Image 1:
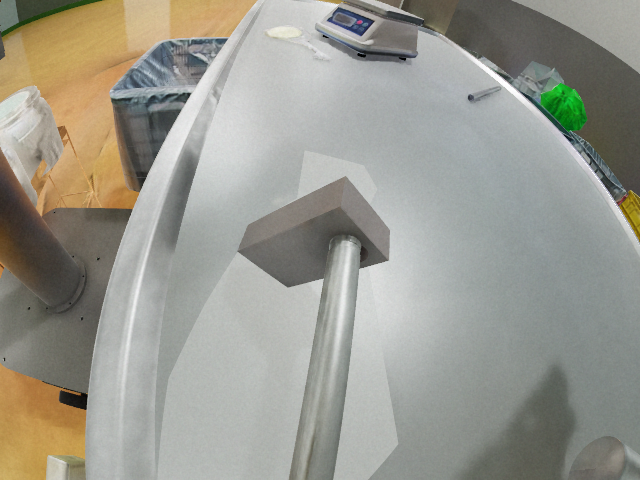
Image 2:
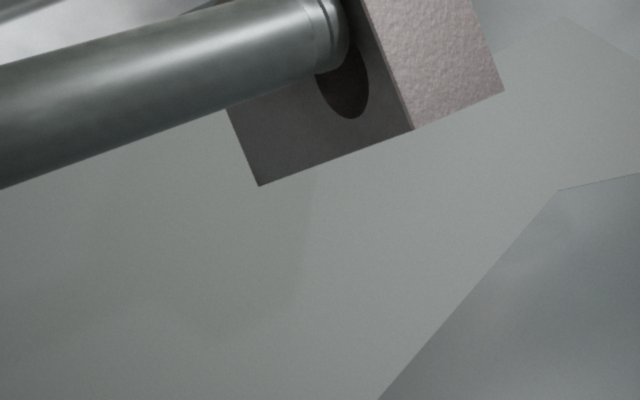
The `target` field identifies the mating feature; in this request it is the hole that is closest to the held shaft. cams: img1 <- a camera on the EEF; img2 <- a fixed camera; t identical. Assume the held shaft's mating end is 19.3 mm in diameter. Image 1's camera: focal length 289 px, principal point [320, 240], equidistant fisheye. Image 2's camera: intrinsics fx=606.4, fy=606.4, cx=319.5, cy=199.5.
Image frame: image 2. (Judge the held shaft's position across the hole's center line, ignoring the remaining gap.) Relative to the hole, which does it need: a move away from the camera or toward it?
away
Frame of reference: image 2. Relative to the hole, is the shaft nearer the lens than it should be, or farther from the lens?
Nearer
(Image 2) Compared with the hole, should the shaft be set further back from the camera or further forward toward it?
Further back
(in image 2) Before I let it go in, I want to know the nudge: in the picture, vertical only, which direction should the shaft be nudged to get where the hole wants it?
Down
